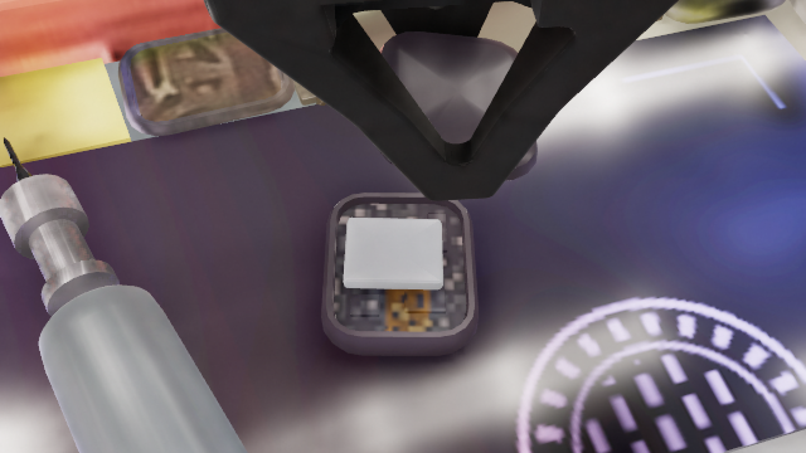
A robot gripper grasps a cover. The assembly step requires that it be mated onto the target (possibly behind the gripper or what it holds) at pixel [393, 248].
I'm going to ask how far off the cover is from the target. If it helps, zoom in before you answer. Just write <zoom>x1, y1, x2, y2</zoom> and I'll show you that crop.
<zoom>260, 10, 660, 410</zoom>
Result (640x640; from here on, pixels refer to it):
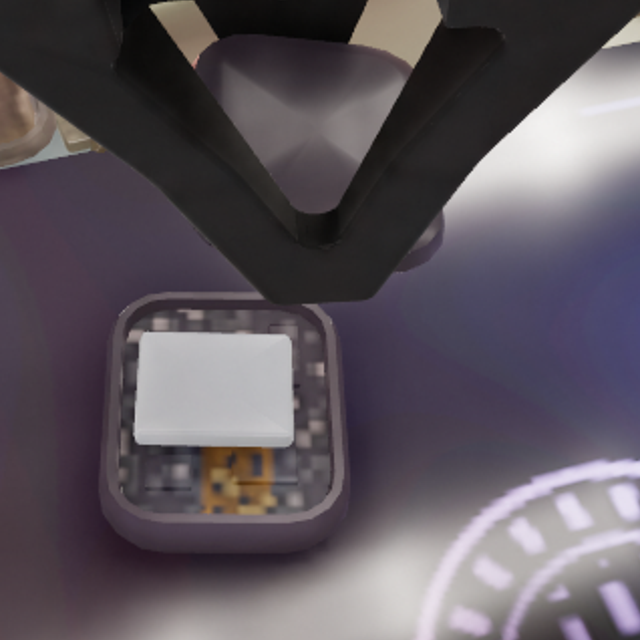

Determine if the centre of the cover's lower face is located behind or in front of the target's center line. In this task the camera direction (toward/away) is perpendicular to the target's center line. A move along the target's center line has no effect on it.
Behind

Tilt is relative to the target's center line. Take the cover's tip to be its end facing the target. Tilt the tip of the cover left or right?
Right

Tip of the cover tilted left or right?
Left

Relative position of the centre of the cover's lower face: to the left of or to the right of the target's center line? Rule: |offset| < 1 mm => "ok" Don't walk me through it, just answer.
Right

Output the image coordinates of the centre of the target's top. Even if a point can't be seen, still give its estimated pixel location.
(214, 381)

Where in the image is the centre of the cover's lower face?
(311, 154)

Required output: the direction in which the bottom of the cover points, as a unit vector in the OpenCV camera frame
[-0.13, 0.59, 0.80]

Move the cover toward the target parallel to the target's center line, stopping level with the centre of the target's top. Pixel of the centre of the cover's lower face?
(296, 303)

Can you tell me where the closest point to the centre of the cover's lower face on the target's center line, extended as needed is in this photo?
(218, 236)
